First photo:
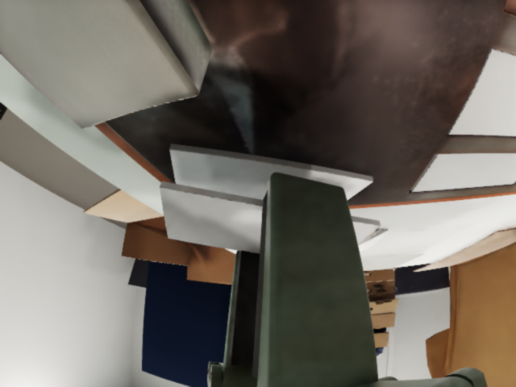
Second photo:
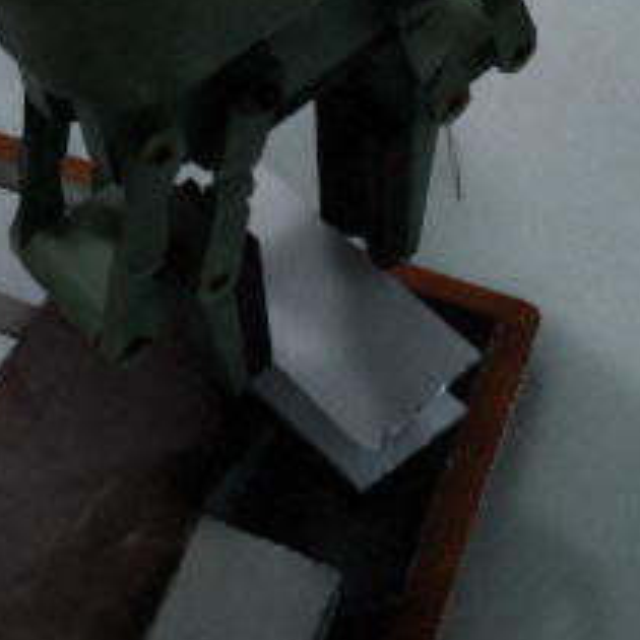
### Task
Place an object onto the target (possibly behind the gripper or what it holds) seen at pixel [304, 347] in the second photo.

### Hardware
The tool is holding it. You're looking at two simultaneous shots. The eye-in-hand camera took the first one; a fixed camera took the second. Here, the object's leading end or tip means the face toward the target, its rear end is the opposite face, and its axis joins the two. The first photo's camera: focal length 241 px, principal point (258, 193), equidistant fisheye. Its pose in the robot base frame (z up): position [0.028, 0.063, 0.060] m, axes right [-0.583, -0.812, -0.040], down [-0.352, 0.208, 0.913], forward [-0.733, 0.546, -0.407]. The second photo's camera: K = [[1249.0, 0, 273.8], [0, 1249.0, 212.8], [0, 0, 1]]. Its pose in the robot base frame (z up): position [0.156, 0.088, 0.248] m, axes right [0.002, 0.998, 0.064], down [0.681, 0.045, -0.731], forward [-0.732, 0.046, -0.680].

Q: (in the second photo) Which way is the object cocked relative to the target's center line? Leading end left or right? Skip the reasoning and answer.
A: right
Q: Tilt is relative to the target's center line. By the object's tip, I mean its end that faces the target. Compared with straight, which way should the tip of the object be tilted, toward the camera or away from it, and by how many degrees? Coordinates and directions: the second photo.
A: Toward the camera, 12°
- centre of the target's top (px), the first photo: (269, 187)
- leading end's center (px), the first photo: (268, 229)
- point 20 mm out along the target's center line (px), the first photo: (268, 237)
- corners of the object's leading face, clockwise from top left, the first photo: (161, 181), (379, 220), (333, 257), (169, 233)
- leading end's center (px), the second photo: (309, 300)
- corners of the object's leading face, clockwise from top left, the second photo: (152, 247), (261, 168), (480, 358), (366, 456)
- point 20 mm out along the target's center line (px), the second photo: (311, 291)
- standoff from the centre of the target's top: 17.5 mm
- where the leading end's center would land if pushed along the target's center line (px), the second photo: (303, 349)
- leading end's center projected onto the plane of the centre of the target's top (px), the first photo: (269, 186)
